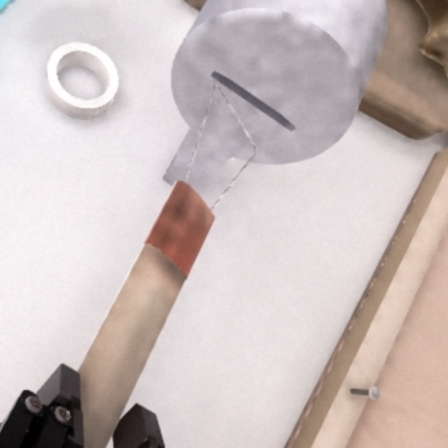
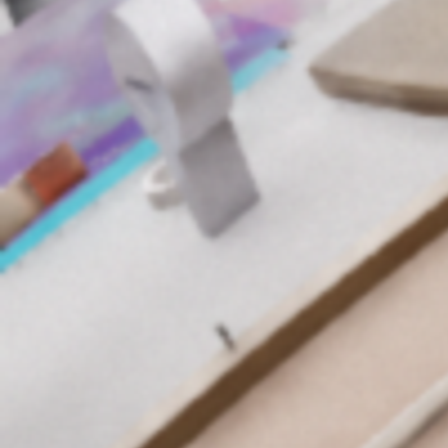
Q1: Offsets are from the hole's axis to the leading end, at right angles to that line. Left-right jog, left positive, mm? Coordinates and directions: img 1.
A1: -3.2 mm
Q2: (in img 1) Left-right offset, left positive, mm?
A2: 3.2 mm
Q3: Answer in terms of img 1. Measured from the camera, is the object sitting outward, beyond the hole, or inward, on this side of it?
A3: Outward
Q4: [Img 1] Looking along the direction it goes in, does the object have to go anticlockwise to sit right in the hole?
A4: Yes
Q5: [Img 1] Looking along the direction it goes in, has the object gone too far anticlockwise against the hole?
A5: No
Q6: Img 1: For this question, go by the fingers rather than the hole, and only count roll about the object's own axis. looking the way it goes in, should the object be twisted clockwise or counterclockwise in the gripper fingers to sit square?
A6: counterclockwise
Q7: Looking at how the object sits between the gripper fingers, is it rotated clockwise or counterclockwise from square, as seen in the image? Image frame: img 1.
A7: Clockwise
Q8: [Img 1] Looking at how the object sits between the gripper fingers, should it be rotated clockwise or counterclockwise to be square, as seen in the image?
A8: Counterclockwise
